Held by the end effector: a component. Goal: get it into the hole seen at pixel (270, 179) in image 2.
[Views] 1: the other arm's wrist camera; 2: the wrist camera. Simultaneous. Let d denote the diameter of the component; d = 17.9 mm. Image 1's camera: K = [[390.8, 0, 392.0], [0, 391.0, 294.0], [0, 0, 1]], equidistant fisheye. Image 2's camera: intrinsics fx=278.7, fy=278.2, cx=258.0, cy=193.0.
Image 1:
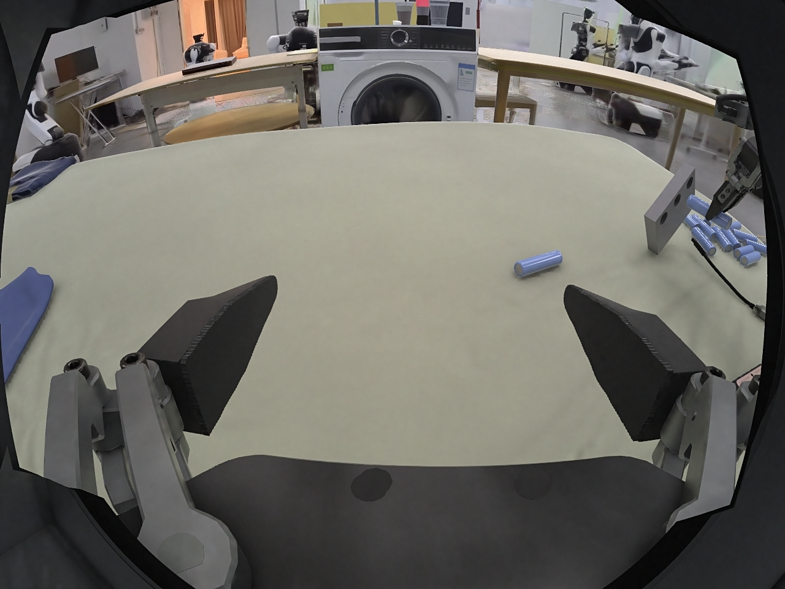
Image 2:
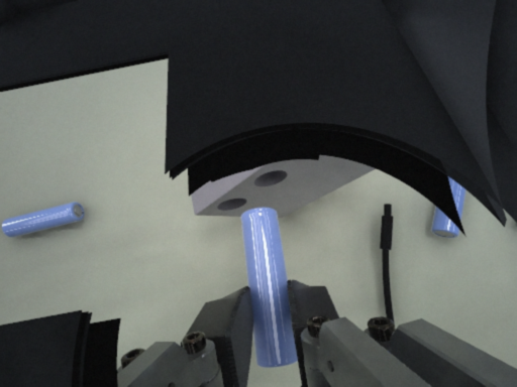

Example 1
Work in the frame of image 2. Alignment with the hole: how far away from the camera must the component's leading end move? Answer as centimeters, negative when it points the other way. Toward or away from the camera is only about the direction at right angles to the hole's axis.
1.24
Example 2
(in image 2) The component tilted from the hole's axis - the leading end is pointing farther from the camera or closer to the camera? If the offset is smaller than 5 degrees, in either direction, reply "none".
none
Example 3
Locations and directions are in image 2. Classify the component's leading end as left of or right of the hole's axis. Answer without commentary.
left
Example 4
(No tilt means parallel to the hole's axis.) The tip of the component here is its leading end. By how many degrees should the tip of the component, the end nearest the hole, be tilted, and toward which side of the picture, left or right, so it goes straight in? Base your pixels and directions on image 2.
7° to the left
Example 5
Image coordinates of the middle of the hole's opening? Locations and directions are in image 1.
(677, 200)
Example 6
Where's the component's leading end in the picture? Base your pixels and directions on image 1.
(689, 200)
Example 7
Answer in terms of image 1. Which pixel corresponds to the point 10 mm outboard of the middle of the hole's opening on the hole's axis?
(683, 203)
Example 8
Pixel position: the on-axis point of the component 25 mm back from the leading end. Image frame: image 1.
(704, 209)
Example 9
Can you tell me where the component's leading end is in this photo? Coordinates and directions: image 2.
(258, 213)
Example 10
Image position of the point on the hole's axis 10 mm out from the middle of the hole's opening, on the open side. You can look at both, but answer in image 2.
(275, 195)
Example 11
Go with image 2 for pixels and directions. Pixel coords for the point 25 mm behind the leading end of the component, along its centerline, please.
(265, 263)
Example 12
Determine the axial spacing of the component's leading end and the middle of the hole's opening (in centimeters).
2.11
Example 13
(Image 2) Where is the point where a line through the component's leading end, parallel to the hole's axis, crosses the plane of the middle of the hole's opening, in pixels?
(248, 175)
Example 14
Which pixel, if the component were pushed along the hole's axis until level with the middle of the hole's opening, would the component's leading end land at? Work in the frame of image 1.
(676, 192)
